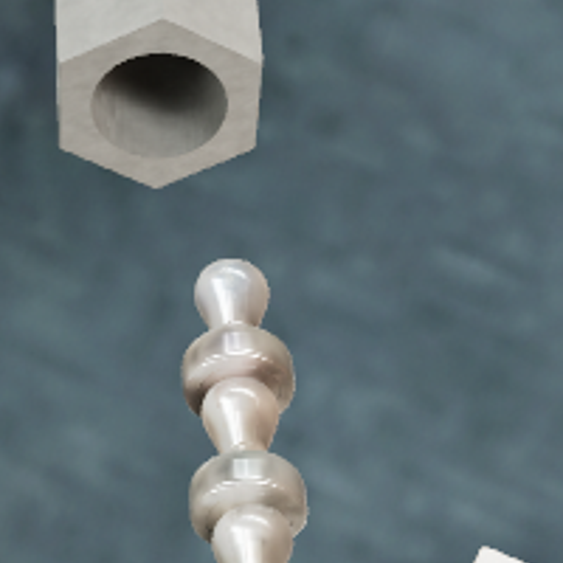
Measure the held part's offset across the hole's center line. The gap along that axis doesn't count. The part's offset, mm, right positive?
6 mm
